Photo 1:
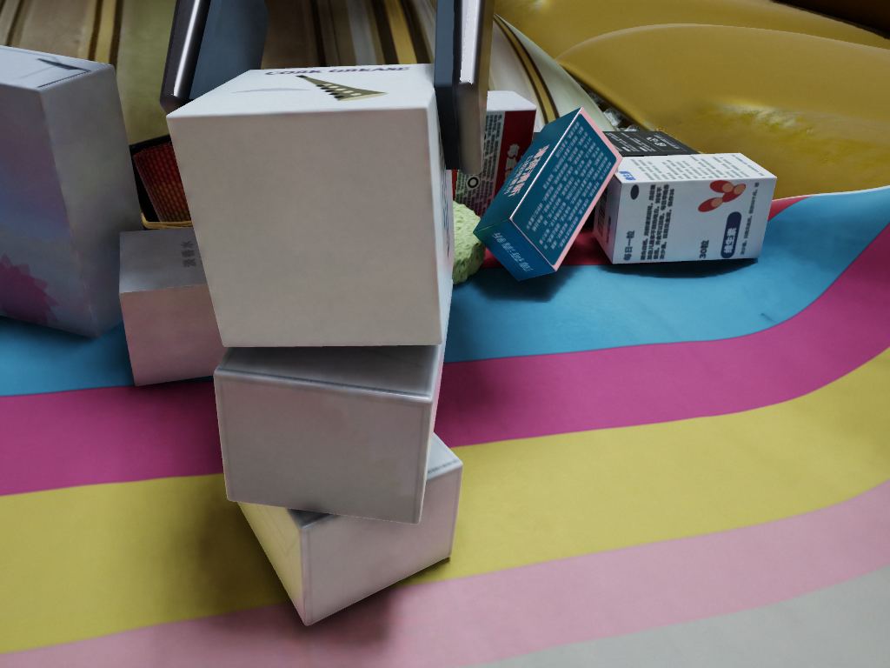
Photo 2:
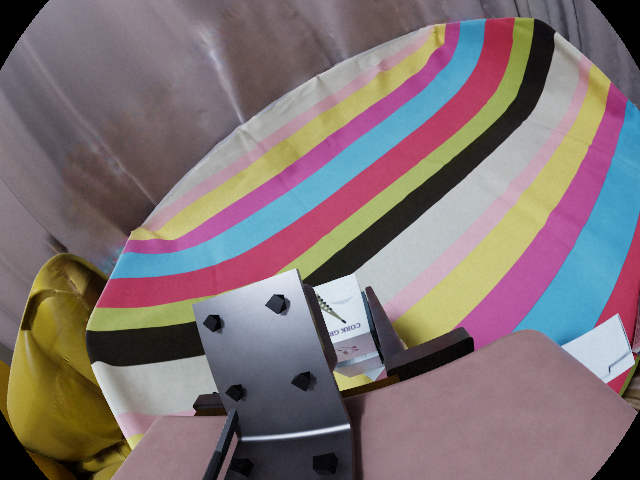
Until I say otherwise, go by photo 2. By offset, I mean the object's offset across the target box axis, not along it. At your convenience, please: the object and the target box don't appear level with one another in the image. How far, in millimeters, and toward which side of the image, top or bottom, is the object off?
Toward the bottom, 0.6 mm
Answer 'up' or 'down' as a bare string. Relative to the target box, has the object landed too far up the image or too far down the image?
down
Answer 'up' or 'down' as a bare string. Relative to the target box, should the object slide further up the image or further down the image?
up
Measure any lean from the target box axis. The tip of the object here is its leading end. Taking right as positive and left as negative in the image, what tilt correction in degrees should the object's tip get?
9°
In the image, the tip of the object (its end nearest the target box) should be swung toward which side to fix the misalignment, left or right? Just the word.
right
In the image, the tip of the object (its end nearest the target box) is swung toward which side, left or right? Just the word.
left
